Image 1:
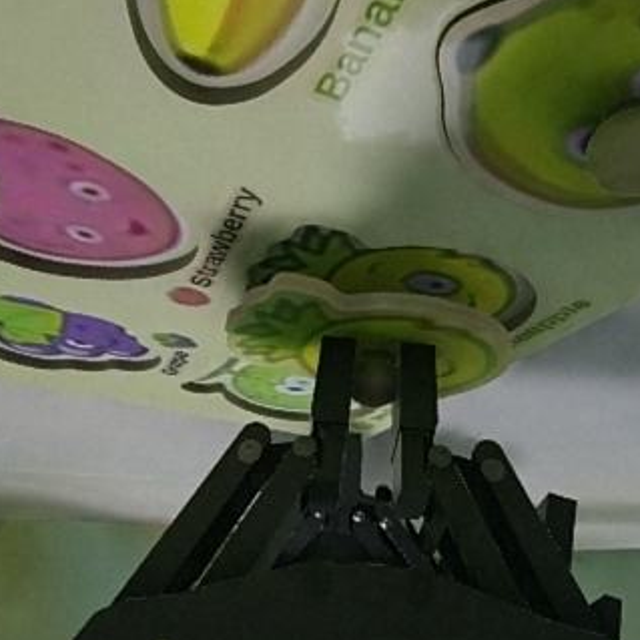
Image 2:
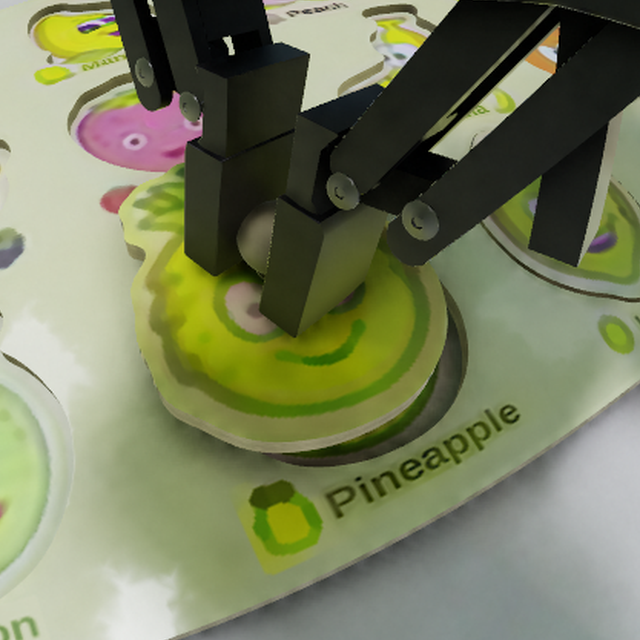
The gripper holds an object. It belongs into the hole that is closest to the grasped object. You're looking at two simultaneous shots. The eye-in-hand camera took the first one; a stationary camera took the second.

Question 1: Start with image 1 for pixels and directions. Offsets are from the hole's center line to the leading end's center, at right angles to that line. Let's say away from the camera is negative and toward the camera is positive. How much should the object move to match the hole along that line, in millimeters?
+5.3 mm

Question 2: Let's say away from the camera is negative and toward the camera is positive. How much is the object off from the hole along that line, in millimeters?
-5.3 mm

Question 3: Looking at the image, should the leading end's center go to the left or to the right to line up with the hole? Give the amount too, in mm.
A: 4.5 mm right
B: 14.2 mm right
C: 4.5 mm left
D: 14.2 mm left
A

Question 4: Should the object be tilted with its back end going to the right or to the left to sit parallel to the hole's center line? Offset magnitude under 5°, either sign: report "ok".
ok

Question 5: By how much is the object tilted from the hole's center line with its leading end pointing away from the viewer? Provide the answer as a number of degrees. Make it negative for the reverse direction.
1
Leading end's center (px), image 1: (369, 338)
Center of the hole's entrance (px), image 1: (391, 300)
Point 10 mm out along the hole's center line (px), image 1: (390, 341)
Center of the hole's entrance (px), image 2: (307, 297)
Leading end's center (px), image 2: (269, 278)
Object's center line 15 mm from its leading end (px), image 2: (270, 213)
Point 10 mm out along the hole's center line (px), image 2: (310, 262)
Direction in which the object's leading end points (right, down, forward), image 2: [0.06, 0.61, 0.79]
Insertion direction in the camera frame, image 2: [0.06, 0.60, 0.80]
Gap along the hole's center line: 7.2 mm
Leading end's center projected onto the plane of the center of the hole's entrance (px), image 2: (269, 303)
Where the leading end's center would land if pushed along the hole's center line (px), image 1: (371, 309)

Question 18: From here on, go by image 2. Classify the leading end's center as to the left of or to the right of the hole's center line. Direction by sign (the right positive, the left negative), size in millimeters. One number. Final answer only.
-6.8

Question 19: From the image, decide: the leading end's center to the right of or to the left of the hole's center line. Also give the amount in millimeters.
Left, 6.8 mm
